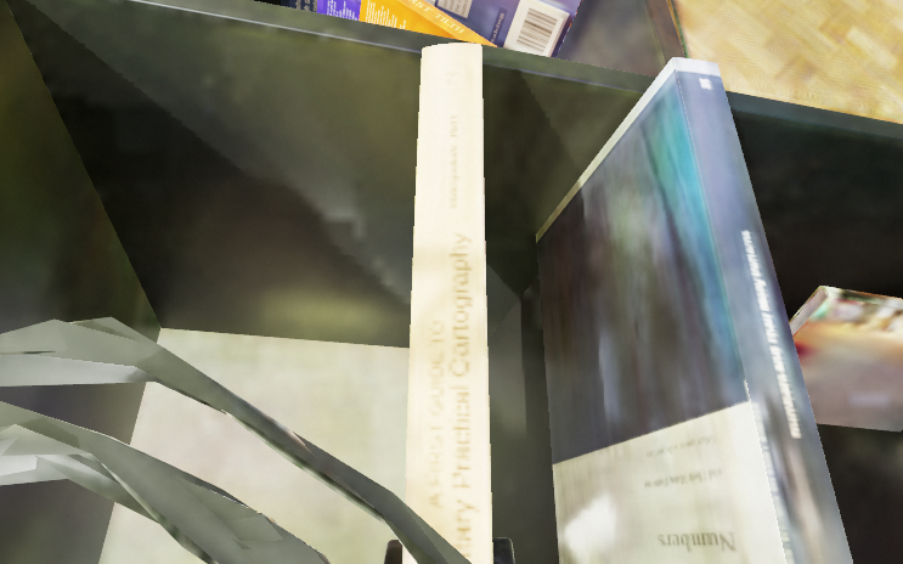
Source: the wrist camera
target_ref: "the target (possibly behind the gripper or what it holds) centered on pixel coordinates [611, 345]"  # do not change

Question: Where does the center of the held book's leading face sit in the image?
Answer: [487, 358]

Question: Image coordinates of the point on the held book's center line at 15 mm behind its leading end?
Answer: [456, 358]

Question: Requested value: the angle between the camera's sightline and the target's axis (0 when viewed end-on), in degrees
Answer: 61.1

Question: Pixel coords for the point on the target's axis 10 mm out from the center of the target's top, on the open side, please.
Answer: [594, 344]

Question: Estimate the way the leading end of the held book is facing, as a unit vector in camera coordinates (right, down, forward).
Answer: [1.00, -0.01, -0.08]

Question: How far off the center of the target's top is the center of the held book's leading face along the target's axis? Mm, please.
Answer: 70.6 mm

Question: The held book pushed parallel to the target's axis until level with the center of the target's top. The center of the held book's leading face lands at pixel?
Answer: [618, 369]

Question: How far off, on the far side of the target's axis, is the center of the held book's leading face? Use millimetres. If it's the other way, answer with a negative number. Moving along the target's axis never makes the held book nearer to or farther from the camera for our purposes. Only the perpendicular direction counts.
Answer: -8.0

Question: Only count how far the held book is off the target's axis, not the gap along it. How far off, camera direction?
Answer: 8.0 mm too close to the camera.

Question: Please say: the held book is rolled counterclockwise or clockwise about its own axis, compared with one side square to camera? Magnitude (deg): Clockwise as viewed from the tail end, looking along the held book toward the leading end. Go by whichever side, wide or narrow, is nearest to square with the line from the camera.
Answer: 15.8° counterclockwise

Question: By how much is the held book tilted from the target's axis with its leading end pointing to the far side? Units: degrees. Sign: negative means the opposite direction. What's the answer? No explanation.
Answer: -16.2

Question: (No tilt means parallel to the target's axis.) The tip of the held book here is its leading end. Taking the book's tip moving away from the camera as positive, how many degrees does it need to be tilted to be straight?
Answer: 16.2°

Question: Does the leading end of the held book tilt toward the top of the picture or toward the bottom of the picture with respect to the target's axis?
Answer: up

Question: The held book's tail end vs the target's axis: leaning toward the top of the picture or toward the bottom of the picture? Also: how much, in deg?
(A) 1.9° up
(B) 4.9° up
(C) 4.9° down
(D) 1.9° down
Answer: C

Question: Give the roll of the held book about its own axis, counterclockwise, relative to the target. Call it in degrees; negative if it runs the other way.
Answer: -1.3

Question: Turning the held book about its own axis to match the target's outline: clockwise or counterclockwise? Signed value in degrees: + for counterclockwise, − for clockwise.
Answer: 1.3
